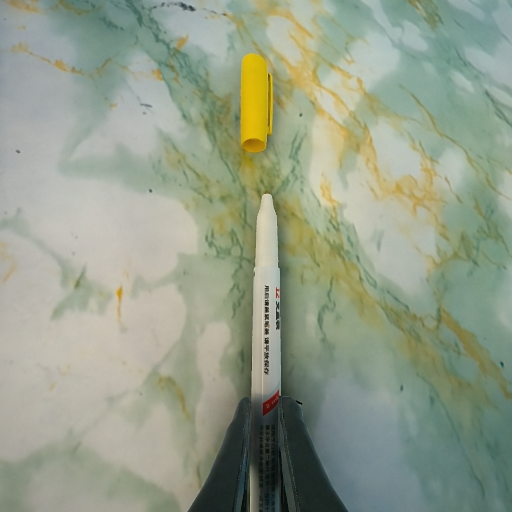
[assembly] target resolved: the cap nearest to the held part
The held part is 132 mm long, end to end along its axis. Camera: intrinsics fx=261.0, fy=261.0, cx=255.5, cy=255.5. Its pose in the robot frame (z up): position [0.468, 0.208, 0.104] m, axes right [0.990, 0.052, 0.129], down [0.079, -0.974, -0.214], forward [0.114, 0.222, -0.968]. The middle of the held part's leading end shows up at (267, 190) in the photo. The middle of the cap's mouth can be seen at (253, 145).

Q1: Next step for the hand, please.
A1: Shift the held part 5.7 mm to the left and 1.4 mm toward the viewer. Then guide it straight in.
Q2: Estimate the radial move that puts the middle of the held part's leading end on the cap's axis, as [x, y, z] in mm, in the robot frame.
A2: [-5.8, -0.3, 0.6]
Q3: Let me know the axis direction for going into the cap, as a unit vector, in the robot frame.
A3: [-0.04, 1.00, 0.01]
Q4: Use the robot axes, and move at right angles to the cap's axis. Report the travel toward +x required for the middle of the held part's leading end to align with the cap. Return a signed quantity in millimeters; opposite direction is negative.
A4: -5.8
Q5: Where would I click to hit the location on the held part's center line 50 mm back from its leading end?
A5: (266, 314)
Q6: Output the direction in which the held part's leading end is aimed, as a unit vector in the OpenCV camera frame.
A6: [0.01, -0.98, 0.21]
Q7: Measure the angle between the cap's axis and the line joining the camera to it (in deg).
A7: 55 degrees
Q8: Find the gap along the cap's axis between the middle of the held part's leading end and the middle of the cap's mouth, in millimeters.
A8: 19.7 mm
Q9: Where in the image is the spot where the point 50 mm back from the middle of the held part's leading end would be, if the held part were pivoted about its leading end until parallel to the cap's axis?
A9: (266, 314)
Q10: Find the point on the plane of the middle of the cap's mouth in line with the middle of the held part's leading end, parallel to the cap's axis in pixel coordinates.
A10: (267, 148)
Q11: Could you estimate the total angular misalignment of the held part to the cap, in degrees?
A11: 0 degrees
